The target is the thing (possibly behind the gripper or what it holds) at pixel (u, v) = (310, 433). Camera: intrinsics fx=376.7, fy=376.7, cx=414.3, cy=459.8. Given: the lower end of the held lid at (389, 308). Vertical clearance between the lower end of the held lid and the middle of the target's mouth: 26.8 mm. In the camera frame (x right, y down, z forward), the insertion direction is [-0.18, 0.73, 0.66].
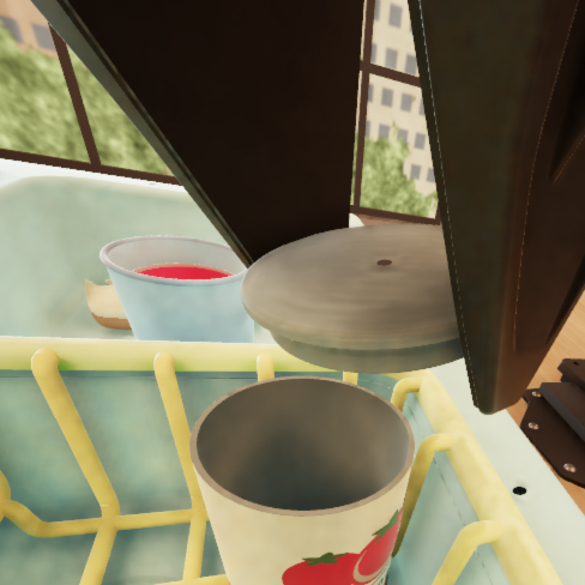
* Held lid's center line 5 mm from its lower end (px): (386, 278)
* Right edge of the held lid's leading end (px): (504, 300)
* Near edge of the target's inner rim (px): (296, 512)
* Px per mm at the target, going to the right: 5.0
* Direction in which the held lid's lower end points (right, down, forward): [0.03, 0.69, 0.73]
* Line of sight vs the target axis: 51°
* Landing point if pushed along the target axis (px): (372, 427)
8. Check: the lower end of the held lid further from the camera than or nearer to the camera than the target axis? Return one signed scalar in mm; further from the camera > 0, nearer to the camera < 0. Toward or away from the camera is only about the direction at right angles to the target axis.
3.9
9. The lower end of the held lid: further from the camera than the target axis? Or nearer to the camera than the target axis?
Further
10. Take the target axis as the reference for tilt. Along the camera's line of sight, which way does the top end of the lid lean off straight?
Toward the camera
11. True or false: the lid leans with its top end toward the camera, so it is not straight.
True
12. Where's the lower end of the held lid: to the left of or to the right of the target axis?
Right
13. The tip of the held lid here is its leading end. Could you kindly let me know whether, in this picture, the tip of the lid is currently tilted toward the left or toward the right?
The tip is tilted toward the right.
